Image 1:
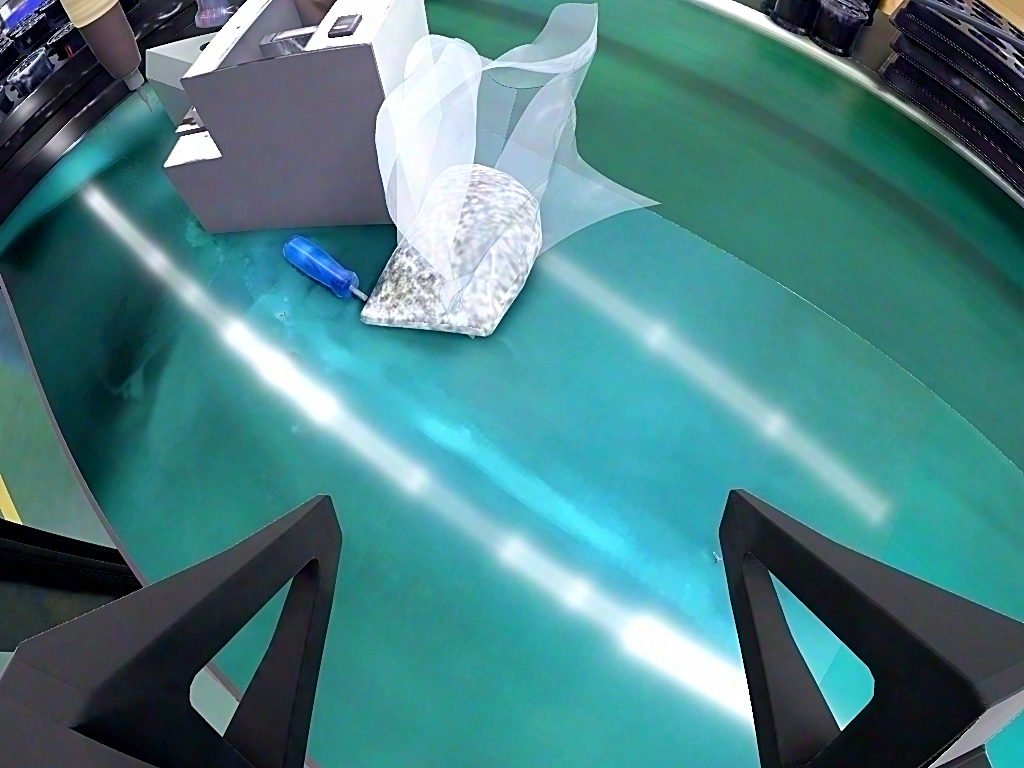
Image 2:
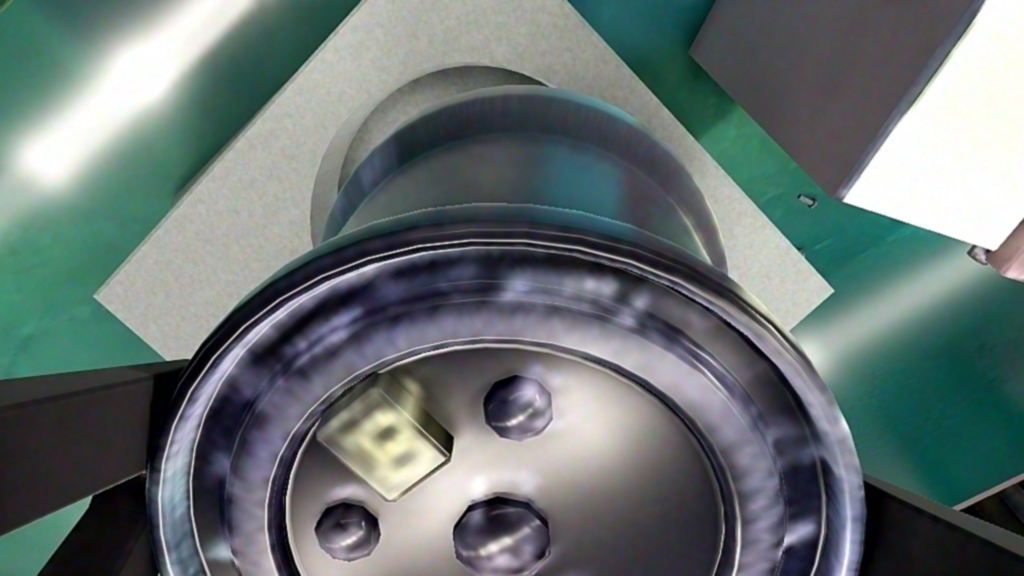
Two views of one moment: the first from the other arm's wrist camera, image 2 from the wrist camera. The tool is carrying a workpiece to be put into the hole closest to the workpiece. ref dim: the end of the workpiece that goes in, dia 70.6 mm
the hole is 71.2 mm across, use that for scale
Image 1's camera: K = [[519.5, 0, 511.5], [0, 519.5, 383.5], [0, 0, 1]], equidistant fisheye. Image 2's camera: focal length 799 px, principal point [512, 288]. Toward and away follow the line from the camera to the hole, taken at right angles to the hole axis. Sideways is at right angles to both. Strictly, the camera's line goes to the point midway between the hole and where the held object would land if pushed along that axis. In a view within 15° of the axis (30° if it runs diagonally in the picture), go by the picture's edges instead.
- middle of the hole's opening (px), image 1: [231, 45]
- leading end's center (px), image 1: [229, 19]
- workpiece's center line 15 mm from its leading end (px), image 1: [228, 6]
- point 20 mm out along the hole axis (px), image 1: [232, 28]
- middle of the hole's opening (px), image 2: [470, 228]
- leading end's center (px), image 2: [521, 279]
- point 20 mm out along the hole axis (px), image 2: [465, 245]
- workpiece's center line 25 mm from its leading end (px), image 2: [516, 342]
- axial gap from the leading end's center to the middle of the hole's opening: 33.0 mm
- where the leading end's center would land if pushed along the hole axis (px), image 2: [520, 245]
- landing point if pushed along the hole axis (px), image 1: [226, 48]
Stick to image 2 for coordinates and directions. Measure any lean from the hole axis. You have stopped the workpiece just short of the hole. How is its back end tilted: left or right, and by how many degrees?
Left, 2°
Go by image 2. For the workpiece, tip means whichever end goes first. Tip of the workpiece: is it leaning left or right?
Right.
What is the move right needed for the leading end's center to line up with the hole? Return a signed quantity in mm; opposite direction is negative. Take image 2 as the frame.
-11.1
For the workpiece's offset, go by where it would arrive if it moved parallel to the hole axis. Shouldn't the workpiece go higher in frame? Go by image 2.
Yes
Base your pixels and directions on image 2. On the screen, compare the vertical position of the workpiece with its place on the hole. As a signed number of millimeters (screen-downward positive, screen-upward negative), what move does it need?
-3.7 mm
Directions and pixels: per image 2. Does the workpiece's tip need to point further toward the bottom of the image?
Yes
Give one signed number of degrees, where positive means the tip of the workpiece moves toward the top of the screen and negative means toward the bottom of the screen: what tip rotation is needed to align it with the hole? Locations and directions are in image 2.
-10
